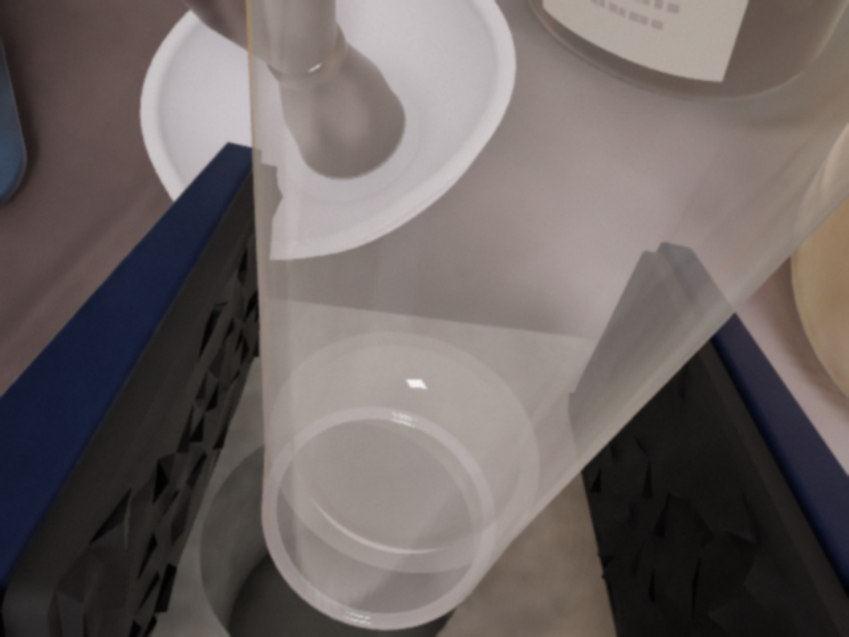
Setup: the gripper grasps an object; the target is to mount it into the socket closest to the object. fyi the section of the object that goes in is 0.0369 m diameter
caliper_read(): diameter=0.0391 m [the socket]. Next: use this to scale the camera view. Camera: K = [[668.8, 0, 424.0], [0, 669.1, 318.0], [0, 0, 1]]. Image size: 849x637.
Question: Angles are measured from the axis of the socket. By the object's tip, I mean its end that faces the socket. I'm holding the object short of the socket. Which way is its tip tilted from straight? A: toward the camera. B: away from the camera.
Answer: B

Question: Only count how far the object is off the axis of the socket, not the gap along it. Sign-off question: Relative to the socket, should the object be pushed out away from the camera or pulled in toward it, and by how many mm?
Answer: In toward the camera, 2 mm

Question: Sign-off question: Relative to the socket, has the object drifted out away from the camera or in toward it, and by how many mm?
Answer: Out away from the camera, 2 mm

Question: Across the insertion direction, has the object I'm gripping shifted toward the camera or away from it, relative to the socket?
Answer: It has shifted away from the camera.

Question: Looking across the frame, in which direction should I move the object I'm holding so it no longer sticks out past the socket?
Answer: To the left.

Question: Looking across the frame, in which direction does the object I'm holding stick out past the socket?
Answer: To the right.

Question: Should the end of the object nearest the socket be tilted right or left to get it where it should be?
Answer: right
